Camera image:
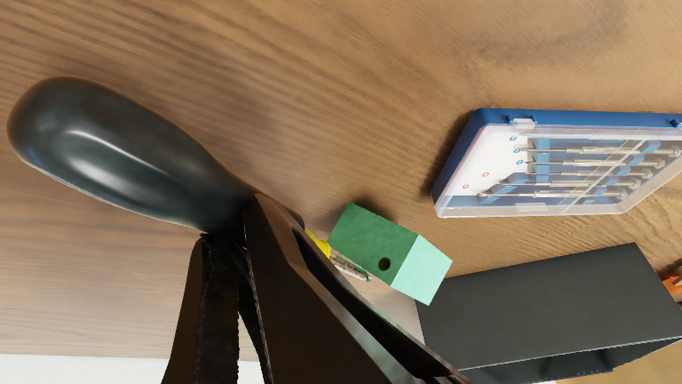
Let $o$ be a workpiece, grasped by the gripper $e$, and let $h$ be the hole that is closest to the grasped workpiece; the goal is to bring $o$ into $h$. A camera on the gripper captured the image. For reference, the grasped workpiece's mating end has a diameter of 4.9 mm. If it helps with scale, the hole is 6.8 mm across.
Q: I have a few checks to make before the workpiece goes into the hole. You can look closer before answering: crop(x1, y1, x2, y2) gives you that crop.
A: crop(310, 230, 410, 330)
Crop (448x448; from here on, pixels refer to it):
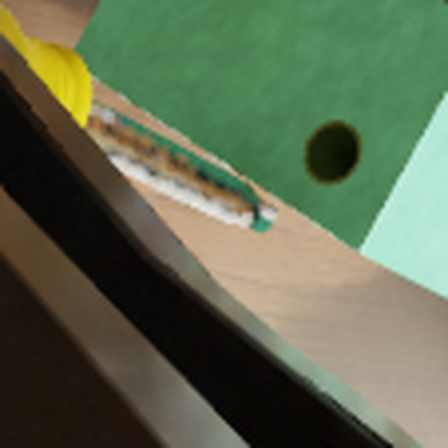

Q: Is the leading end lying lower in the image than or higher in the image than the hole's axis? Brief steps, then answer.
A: Leading end at (272, 220), hole at (332, 152)
Gap along the axis ≈ 8.6 mm
Pushed straight in, it lands at (311, 239)
Its miss has a component of 86.6 px down in the image
Scale that way ≈ 8.75 px/mm
Offset = 86.6 / 8.75 = 9.9 mm
Answer: Lower

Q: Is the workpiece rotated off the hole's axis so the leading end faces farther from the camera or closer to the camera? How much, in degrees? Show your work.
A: Leading end at (272, 220)
30 mm back along its center line: (140, 153)
If it were straight, that would be at (112, 141)
The difference has a component of 29.1 px closer to the camera
At about 7.8 px/mm, that's 29.1 / 7.8 = 3.7 mm
Its rear end leans asin(3.7 / 30) = 7° that way, so its leading end points farther from the camera
Answer: 7° farther
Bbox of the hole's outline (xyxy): [307, 124, 357, 180]
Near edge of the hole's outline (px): (354, 164)
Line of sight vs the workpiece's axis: 28°
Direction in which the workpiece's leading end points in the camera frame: [0.49, 0.40, 0.77]
